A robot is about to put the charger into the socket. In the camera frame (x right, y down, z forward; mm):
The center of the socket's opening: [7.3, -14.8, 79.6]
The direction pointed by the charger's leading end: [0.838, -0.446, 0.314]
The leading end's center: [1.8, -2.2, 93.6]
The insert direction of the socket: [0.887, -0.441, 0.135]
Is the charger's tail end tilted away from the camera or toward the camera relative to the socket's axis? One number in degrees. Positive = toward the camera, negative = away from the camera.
10.6
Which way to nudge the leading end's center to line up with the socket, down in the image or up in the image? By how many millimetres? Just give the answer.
up, 9.8 mm
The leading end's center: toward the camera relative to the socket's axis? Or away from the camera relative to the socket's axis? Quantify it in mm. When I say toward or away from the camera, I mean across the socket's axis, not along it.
away, 14.6 mm
